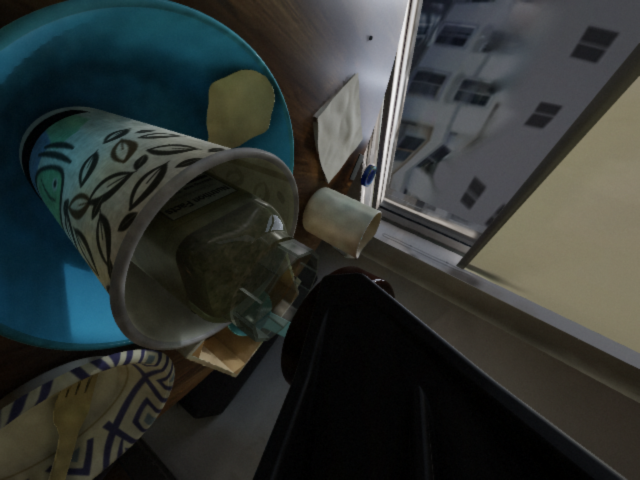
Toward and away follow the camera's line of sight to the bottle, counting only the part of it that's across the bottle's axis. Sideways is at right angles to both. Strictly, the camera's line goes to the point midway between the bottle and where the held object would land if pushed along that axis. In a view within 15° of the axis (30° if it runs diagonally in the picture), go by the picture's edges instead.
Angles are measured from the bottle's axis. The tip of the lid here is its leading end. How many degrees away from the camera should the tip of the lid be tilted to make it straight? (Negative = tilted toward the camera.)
-20°
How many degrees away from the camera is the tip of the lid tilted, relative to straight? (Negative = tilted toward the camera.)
20°
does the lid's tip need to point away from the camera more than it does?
no
